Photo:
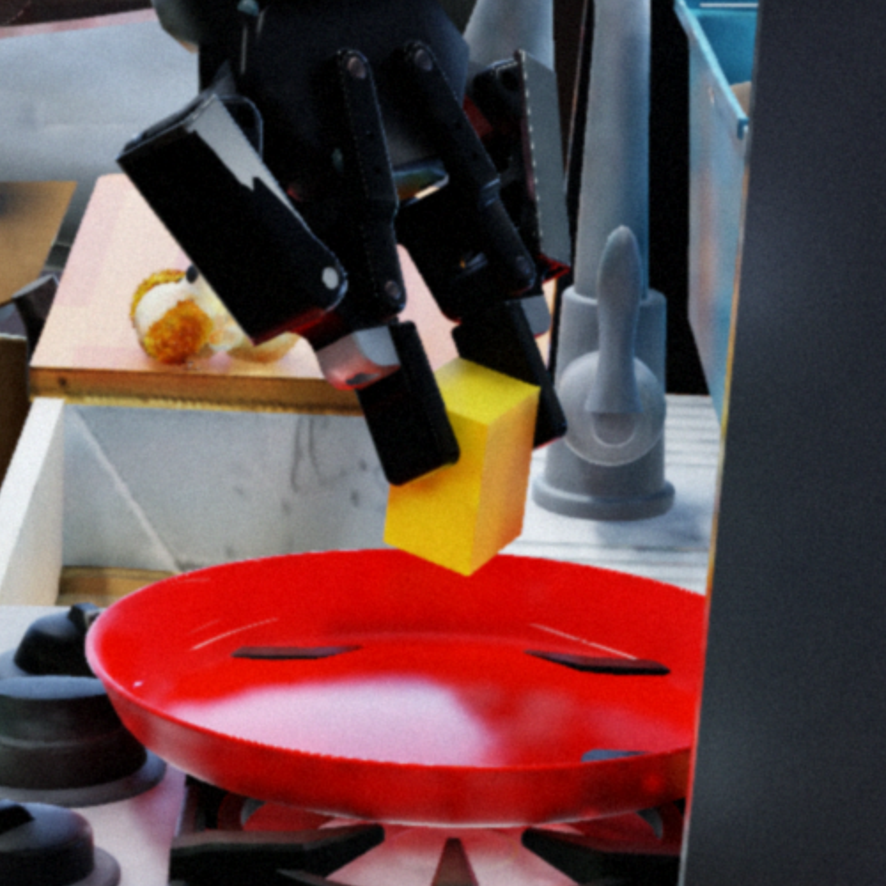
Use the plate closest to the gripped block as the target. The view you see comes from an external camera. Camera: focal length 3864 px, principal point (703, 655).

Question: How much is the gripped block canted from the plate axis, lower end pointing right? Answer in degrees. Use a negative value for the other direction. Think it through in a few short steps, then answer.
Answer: Lower end at (453, 538)
30 mm back along its center line: (466, 427)
If it were straight, that would be at (458, 424)
The difference has a component of 8.6 px right
At about 3.97 px/mm, that's 8.6 / 3.97 = 2.2 mm
Its rear end leans asin(2.2 / 30) = 4° that way, so its lower end points left
Answer: -4
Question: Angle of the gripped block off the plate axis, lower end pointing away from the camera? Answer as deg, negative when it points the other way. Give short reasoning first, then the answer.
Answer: Lower end at (453, 538)
30 mm back along its center line: (466, 427)
If it were straight, that would be at (458, 424)
The difference has a component of 1.8 px closer to the camera
At about 0.99 px/mm, that's 1.8 / 0.99 = 1.8 mm
Its rear end leans asin(1.8 / 30) = 3° that way, so its lower end points farther from the camera
Answer: 3
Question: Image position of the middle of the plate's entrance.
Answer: (445, 648)
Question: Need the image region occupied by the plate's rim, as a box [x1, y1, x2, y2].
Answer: [95, 550, 792, 764]
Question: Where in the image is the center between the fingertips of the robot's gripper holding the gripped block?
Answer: (483, 467)
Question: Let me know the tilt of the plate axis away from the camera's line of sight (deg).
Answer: 72
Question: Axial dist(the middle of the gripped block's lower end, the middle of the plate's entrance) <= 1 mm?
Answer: no
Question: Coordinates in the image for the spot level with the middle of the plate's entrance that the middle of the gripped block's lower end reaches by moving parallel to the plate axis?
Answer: (447, 651)
